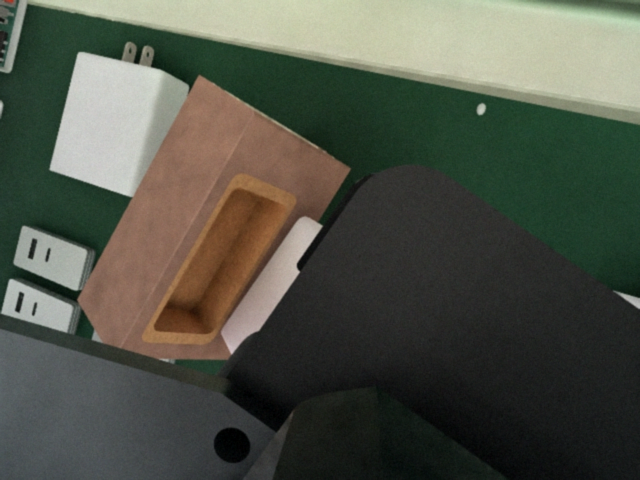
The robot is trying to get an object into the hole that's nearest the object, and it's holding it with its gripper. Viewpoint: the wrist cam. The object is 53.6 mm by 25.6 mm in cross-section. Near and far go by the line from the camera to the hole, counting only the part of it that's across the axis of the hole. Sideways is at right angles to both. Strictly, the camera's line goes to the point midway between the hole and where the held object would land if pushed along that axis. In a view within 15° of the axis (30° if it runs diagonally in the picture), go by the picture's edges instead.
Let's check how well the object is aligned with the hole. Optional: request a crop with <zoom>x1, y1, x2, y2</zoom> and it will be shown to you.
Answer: <zoom>60, 40, 440, 420</zoom>
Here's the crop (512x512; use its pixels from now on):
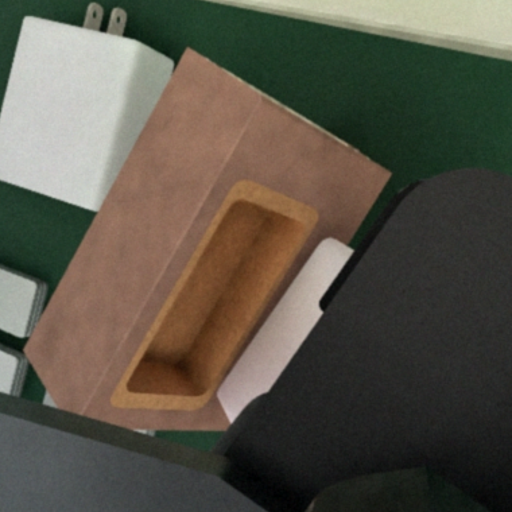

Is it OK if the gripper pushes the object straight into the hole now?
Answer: No. Swing the object's back end 6° right and 15° to the far side, pivoting on its leading end. Twist it 4° counterclockwise, as seen from its back end. Move the object 10 mm left and 27 mm to the near side. Then slide it straight in.

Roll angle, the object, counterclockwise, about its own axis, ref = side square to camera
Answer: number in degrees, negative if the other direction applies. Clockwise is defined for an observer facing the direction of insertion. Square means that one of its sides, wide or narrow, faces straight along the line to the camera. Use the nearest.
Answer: +22

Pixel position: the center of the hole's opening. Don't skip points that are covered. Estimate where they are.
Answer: [218, 305]

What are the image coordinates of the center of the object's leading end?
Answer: [303, 332]

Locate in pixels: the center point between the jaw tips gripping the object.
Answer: [408, 451]

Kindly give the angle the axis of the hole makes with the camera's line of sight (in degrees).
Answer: 49°

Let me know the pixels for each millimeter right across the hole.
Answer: 4.1

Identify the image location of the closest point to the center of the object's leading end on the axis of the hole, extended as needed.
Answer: [229, 317]

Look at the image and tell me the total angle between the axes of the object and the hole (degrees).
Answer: 16°
